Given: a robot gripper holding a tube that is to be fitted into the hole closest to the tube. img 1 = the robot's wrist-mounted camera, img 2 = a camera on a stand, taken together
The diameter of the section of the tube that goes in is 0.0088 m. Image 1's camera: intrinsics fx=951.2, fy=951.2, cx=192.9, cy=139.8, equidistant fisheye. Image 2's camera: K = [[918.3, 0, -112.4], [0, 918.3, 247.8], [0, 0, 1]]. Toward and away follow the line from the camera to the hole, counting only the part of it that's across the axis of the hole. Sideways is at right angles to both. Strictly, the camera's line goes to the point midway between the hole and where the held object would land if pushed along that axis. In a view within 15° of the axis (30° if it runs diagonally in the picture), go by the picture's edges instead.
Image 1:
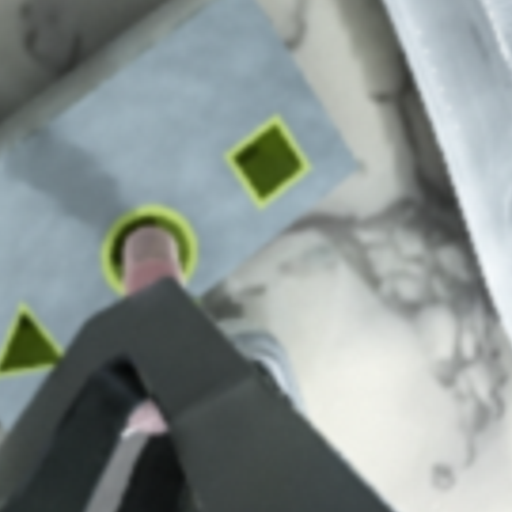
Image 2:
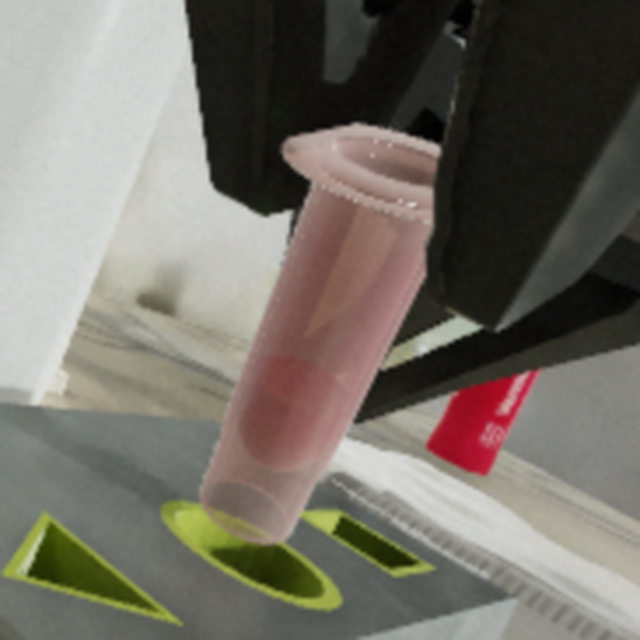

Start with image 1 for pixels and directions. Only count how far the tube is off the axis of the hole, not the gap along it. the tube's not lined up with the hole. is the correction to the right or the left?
to the right
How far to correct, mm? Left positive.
-0.8 mm
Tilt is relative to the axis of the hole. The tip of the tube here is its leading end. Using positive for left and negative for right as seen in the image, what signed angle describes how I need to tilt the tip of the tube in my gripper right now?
12.1°
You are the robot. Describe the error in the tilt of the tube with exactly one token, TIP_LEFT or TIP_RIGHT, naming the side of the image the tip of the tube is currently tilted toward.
TIP_RIGHT
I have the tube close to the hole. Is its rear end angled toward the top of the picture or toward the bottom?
Bottom
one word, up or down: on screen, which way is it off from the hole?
up
